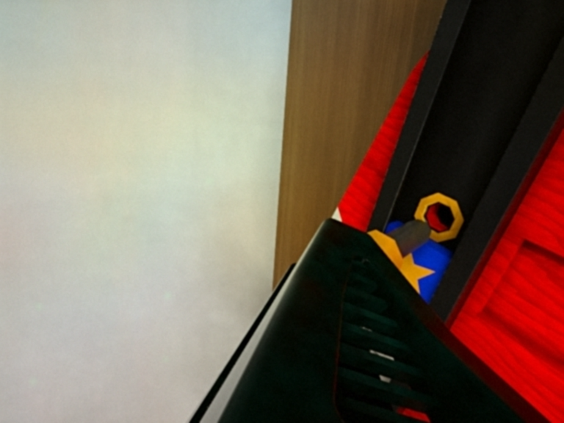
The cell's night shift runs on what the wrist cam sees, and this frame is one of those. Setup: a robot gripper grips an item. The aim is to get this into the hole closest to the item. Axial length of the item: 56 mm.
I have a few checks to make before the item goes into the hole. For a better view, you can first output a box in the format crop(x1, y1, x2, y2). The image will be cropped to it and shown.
crop(340, 140, 480, 280)
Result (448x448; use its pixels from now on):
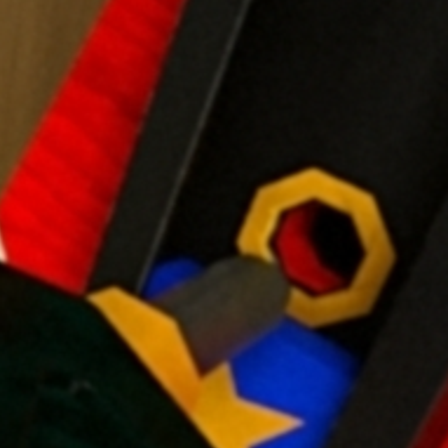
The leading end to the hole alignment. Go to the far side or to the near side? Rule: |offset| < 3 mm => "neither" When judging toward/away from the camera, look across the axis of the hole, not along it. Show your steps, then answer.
Leading end at [260, 286], hole at [312, 248]
Gap along the axis ≈ 9.5 mm
Pushed straight in, it lands at [301, 273]
Its miss has a component of 18.0 px to the far side
Scale that way ≈ 7.81 px/mm
Offset = 18.0 / 7.81 = 2.3 mm
So: neither
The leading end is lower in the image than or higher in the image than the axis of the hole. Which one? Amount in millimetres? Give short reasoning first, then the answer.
Leading end at [260, 286], hole at [312, 248]
Gap along the axis ≈ 9.5 mm
Pushed straight in, it lands at [301, 273]
Its miss has a component of 21.4 px toward the bottom of the picture
Scale that way ≈ 8.34 px/mm
Offset = 21.4 / 8.34 = 2.6 mm
So: Lower, 2.6 mm
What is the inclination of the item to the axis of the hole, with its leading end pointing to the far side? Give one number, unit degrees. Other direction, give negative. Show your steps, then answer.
Leading end at [260, 286]
20 mm back along its center line: [173, 339]
If it were straight, that would be at [159, 316]
The difference has a component of 5.1 px to the near side
At about 7.96 px/mm, that's 5.1 / 7.96 = 0.6 mm
Its tail end leans asin(0.6 / 20) = 2° that way, so its leading end points to the far side
So: +2
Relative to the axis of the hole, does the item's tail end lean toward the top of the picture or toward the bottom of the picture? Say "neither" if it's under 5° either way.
Down
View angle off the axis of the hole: 29°
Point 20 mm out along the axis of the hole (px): [220, 273]
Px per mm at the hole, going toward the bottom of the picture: 8.4
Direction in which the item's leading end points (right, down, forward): [0.73, -0.24, 0.64]
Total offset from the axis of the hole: 3.4 mm
